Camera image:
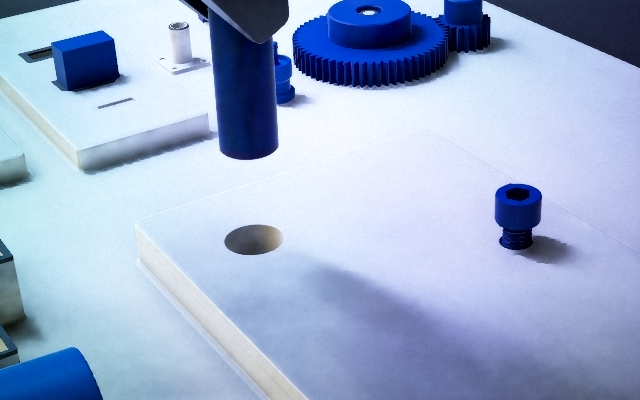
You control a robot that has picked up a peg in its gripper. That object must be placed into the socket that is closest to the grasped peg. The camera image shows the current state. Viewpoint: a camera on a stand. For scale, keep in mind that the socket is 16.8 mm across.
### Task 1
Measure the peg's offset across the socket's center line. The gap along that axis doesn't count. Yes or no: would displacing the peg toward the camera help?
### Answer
No
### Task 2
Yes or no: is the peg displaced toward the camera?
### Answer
Yes
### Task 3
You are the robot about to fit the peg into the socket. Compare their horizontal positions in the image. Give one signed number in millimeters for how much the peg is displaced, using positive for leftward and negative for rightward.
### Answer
-0.8 mm
